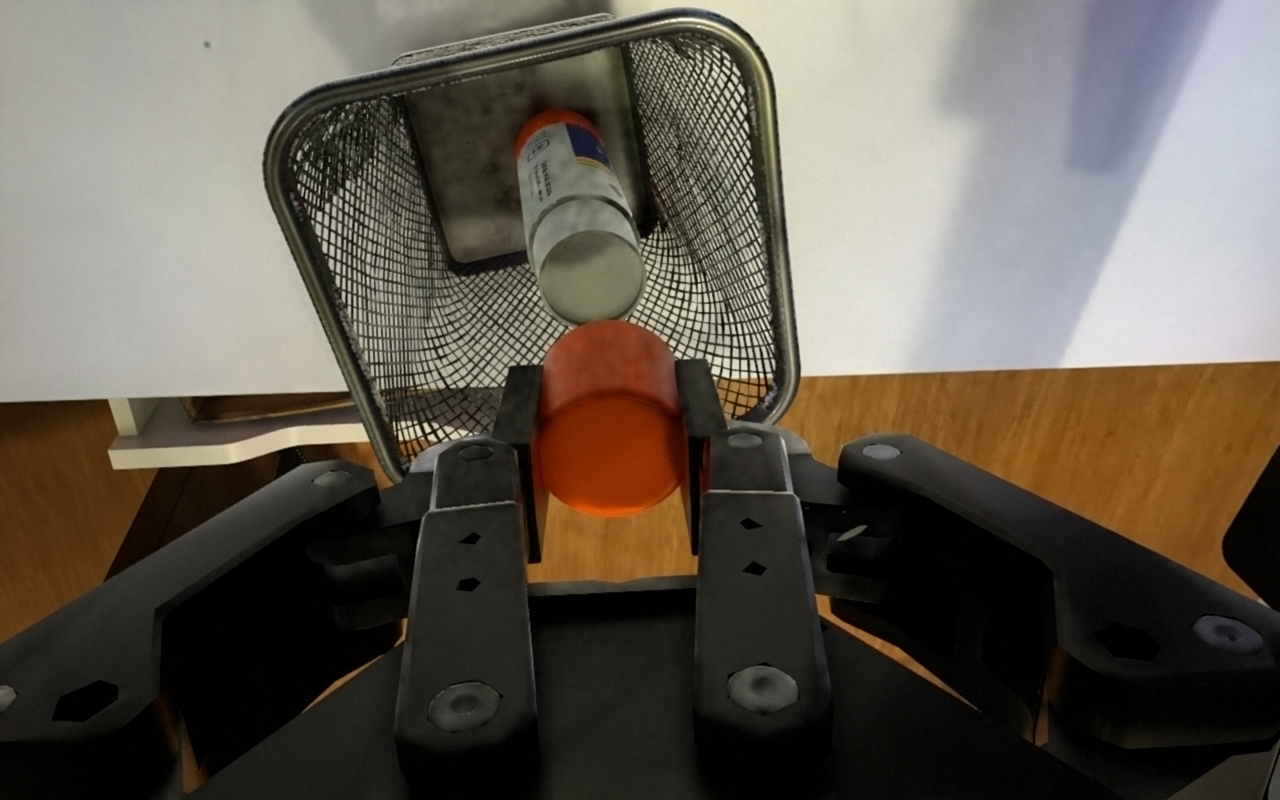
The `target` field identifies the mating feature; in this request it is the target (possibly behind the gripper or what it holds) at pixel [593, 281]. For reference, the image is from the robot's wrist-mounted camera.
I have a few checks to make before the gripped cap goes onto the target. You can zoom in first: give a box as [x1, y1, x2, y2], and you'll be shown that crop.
[400, 90, 800, 490]
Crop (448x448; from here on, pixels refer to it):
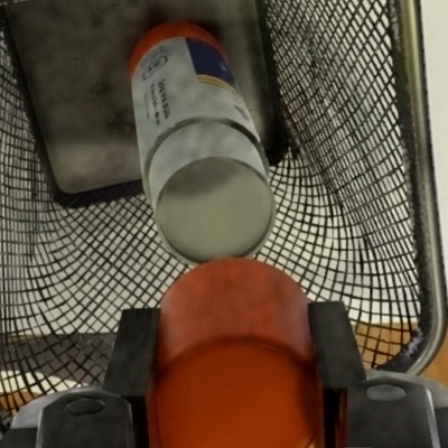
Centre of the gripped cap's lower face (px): (235, 327)
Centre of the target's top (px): (216, 214)
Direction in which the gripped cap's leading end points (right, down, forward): [-0.05, -0.53, 0.84]
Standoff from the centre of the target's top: 30 mm
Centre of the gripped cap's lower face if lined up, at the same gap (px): (235, 287)
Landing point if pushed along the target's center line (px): (216, 250)
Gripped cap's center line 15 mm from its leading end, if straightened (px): (246, 374)
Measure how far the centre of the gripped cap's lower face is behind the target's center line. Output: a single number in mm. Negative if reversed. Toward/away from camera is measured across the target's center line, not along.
8
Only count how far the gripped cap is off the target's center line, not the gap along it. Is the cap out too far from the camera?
Yes
